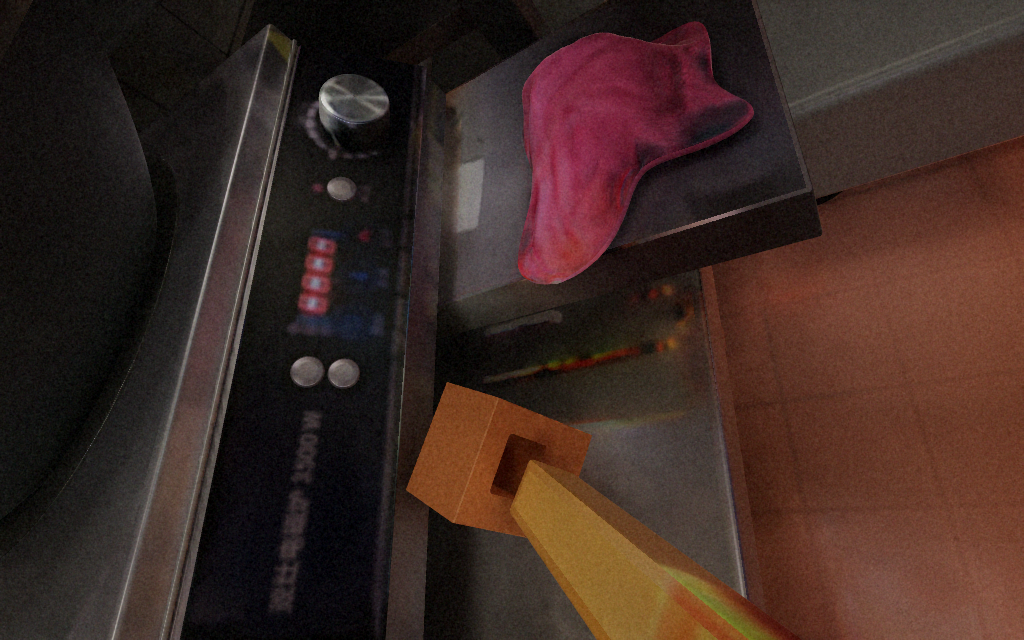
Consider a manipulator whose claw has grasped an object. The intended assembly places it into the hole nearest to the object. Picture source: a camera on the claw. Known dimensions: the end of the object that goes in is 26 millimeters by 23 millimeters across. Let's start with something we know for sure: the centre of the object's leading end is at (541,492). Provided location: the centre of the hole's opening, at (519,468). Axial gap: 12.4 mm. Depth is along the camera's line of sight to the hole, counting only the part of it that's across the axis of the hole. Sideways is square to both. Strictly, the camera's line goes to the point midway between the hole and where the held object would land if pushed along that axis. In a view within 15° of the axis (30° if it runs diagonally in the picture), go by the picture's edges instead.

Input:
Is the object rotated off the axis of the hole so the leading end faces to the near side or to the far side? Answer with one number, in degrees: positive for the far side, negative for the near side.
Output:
21

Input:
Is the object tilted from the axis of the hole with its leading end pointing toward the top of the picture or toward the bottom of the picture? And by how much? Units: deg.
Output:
up, 8°

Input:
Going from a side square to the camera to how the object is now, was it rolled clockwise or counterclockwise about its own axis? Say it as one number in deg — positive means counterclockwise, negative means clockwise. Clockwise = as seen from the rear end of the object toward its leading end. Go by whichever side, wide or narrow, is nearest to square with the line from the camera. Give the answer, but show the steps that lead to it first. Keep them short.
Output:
Across its leading end, its midline runs from (531,519) to (551,466)
Square to the camera, that would run from (521,513) to (560,471)
So it's rolled about 24° counterclockwise
=> 24

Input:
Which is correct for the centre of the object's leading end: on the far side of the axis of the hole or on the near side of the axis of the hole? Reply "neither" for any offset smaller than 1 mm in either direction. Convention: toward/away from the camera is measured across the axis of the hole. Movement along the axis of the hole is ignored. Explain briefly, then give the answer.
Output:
Leading end at (541,492), hole at (519,468)
Gap along the axis ≈ 12.4 mm
Pushed straight in, it lands at (523,483)
Its miss has a component of 10.2 px to the far side
Scale that way ≈ 1.63 px/mm
Offset = 10.2 / 1.63 = 6.3 mm
=> far side
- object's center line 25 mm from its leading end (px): (561,513)
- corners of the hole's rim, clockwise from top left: (510,432), (547,446), (528,503), (488,493)
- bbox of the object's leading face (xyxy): [507, 457, 573, 526]
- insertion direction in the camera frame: [-0.61, -0.06, 0.79]
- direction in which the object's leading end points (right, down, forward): [-0.27, -0.01, 0.96]
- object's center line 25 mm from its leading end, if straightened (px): (582,512)
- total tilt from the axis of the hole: 22°
